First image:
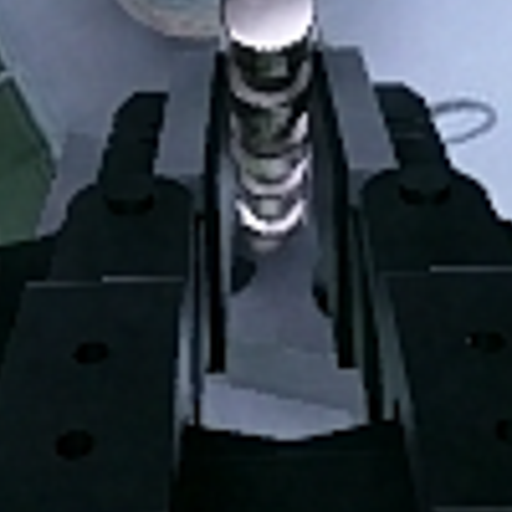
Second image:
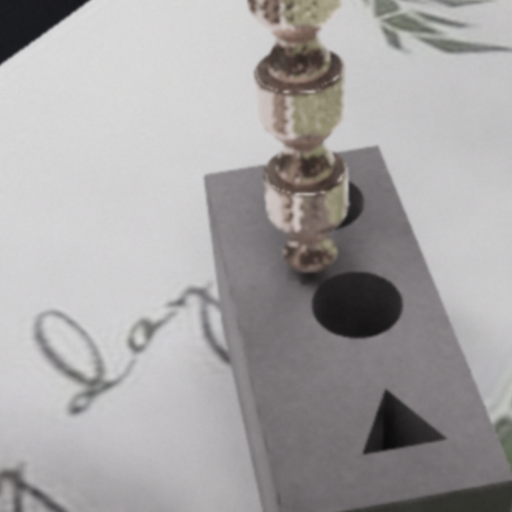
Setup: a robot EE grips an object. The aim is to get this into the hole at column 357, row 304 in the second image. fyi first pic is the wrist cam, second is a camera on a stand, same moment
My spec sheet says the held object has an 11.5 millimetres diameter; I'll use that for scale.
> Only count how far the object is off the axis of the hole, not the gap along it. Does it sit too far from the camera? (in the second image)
Yes.
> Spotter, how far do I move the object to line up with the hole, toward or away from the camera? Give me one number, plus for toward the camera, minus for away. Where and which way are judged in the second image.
+7 mm
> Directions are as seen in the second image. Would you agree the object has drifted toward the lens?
No
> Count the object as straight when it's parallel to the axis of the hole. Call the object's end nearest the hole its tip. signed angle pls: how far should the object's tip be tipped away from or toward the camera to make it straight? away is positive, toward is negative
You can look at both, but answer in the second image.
+4.1°
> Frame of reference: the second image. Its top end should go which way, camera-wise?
Toward the camera.
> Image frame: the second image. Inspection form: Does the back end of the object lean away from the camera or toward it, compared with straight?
The back end leans 4.1° away from the camera.
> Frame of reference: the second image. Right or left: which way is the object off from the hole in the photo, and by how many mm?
Left, 7 mm
